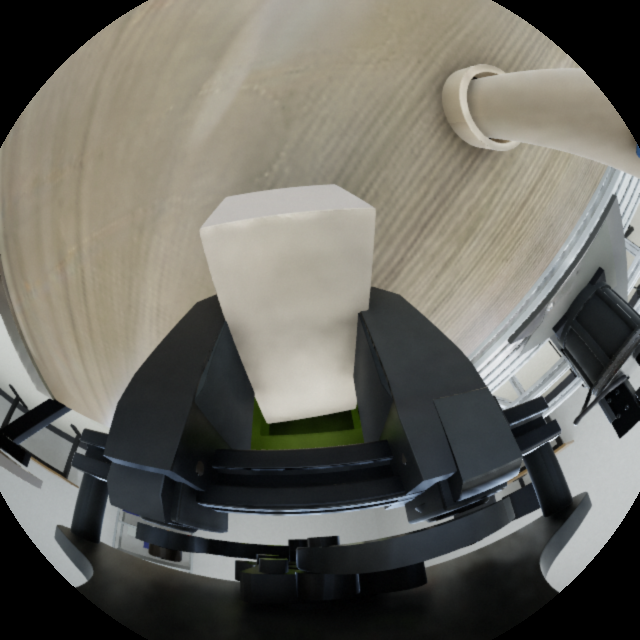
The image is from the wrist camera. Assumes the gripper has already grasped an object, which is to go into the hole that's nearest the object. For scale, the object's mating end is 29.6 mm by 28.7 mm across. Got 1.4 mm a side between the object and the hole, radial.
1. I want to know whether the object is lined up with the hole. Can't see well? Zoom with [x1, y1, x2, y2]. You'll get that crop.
[120, 140, 480, 500]
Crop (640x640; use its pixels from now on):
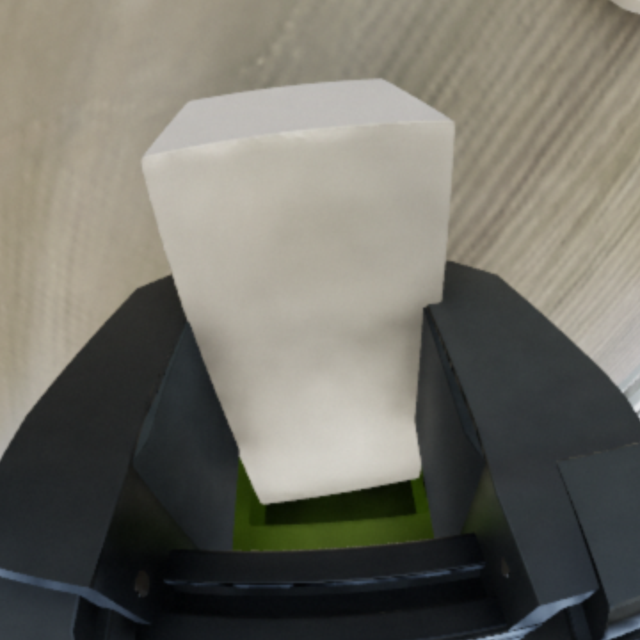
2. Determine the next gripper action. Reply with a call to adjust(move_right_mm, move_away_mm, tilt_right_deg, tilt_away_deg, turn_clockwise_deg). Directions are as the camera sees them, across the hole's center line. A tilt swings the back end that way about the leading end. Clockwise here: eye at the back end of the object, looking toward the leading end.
adjust(0.4, -3.4, 1, 0, 6)
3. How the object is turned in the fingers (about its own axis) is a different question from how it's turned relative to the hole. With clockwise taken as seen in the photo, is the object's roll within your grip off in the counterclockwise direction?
Yes
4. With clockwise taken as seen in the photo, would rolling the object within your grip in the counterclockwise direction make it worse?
Yes
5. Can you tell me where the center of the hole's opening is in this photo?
(333, 450)
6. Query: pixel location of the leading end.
(329, 434)
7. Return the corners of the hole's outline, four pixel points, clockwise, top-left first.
(258, 397), (402, 386), (429, 512), (248, 525)
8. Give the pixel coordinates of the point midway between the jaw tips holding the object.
(321, 324)
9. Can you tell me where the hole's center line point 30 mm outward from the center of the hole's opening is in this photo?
(321, 336)
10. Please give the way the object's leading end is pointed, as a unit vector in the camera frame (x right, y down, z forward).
[0.04, 0.77, 0.63]
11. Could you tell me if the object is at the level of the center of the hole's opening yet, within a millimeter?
yes
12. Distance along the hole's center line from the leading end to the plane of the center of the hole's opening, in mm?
0.9 mm
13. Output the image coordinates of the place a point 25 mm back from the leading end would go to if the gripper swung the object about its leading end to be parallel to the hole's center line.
(318, 342)
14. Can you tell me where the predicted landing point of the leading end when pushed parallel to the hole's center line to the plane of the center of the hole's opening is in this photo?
(330, 437)
